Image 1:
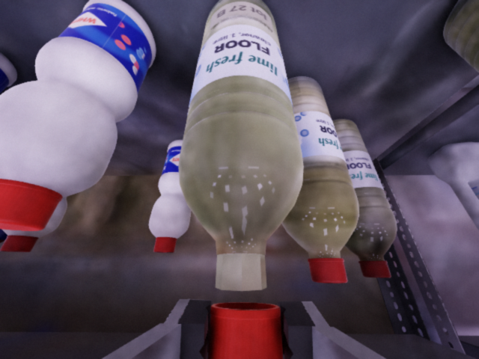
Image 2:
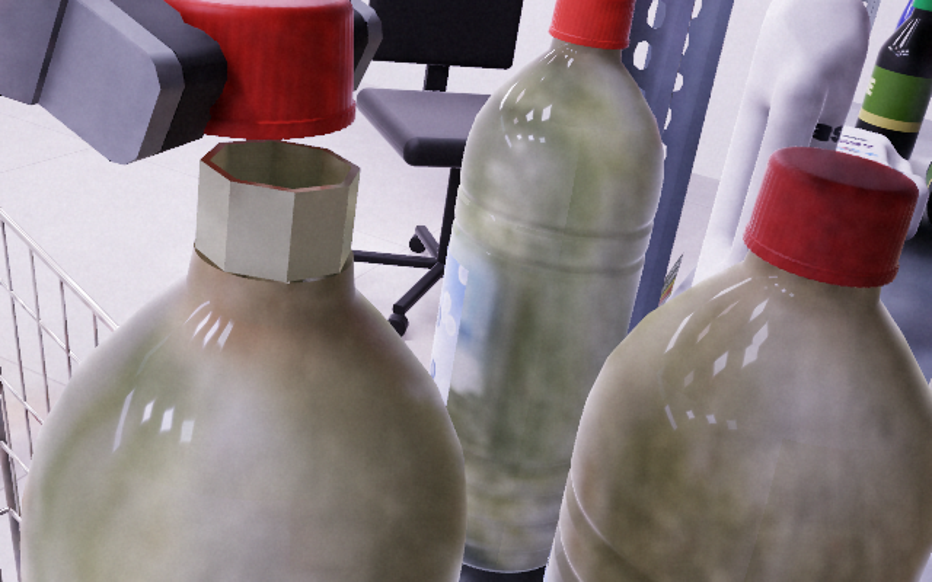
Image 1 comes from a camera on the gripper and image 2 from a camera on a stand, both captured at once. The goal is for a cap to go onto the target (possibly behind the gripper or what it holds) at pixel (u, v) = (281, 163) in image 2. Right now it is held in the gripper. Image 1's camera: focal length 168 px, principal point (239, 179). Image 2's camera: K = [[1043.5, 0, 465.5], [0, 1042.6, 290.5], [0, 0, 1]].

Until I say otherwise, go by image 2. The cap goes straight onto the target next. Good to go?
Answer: Not yet. Tilt the cap's back end 4 degrees right and 2 degrees to the near side, pivoting on its leading end. Move the cap 4.2 mm right and 5.3 mm to the near side. Then slide it straight on.
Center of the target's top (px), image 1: (240, 287)
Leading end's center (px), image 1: (245, 305)
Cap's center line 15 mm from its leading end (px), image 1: (245, 352)
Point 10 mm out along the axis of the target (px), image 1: (240, 312)
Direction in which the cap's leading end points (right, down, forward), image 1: [0.01, -0.85, 0.53]
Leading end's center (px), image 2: (258, 114)
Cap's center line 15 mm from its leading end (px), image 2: (258, 19)
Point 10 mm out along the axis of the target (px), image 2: (286, 102)
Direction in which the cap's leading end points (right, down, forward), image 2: [-0.07, 0.92, 0.39]
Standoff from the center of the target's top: 6.1 mm
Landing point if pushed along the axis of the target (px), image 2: (256, 150)
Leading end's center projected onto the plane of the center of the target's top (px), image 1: (245, 289)
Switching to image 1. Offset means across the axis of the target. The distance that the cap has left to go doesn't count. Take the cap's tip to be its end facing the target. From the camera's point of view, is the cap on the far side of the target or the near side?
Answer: The near side
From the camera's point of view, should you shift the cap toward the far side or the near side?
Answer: The far side
